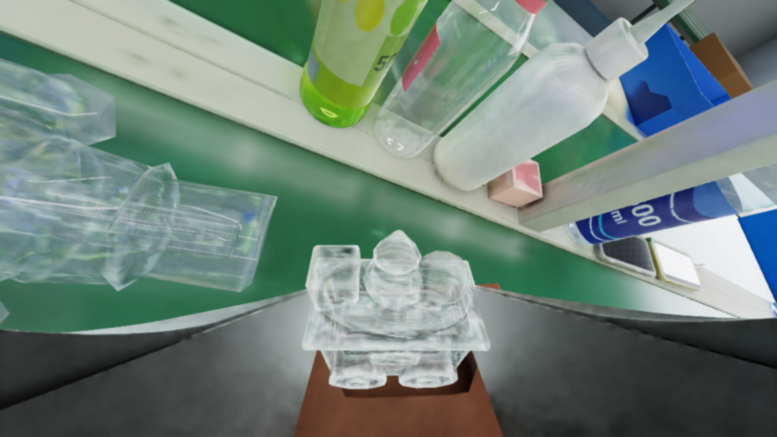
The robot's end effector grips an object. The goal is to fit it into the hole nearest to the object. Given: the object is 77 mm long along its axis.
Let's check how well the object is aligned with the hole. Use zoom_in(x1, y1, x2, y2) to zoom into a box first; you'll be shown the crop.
zoom_in(220, 77, 580, 437)
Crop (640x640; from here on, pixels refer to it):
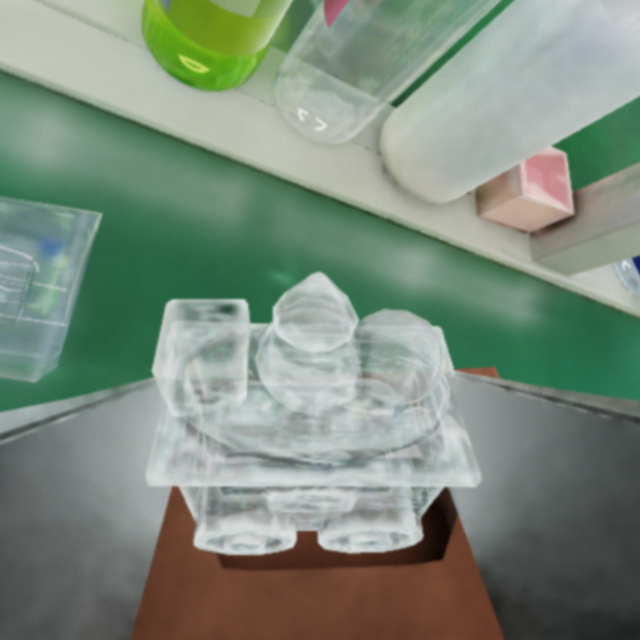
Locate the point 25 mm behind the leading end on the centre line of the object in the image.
(305, 438)
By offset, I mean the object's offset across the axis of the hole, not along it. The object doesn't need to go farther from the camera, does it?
No, it doesn't.
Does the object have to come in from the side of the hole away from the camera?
Yes
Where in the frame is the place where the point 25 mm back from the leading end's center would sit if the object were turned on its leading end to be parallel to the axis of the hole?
(299, 420)
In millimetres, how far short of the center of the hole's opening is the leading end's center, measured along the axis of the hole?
3.8 mm
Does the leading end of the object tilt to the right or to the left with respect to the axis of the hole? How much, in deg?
2.5° left
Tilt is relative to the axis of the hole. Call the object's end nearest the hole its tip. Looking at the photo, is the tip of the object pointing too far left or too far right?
It's pointing too far left.
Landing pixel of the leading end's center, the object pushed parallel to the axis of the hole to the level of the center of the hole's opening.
(305, 487)
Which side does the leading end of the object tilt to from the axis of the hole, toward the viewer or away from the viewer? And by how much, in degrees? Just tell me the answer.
10.2° away
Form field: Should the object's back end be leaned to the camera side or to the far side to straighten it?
The back end should be leaned 10.2° to the far side.
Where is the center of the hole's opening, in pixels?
(328, 489)
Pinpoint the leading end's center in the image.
(305, 479)
